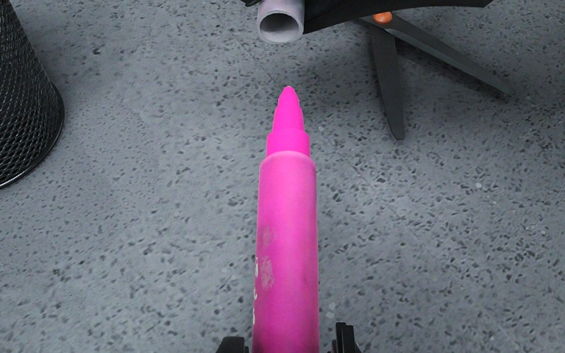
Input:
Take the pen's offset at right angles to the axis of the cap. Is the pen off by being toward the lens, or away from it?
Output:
Toward the lens, 5.2 mm.
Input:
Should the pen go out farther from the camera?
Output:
Yes
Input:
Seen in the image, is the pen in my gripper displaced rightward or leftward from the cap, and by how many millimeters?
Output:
Rightward, 3.7 mm
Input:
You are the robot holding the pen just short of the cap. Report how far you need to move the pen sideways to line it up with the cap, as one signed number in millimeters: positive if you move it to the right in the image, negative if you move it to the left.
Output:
-3.7 mm
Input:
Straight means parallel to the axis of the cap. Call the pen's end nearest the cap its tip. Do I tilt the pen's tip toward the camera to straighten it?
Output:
No.
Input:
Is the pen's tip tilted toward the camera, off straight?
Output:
Yes.
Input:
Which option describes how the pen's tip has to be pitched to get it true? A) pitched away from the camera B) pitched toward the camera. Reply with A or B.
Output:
A
